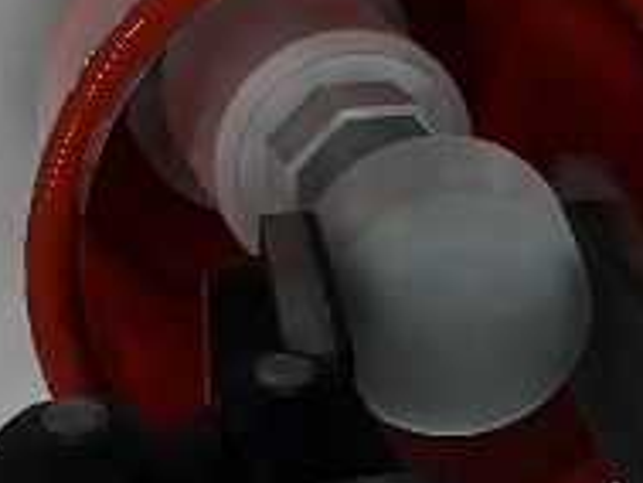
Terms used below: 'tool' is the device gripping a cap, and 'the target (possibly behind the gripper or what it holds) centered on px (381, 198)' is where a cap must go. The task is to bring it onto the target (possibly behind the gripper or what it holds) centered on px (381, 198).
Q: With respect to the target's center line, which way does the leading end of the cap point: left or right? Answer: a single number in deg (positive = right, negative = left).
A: 8

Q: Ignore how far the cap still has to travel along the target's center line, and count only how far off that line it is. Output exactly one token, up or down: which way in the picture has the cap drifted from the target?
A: down

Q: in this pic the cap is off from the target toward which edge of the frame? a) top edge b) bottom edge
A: b

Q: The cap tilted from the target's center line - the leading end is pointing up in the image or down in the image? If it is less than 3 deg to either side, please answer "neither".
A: Up

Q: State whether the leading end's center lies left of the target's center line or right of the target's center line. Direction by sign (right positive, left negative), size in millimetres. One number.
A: 1.4

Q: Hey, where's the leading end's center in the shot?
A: [433, 262]

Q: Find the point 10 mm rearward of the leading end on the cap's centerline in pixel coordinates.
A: [450, 301]

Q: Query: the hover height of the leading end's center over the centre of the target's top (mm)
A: 16.9

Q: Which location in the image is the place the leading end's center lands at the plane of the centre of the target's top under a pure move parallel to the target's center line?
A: [391, 214]

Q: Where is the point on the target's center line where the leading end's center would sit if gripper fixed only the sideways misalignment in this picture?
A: [423, 245]

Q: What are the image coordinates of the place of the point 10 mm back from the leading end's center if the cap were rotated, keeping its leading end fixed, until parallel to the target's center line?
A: [463, 295]
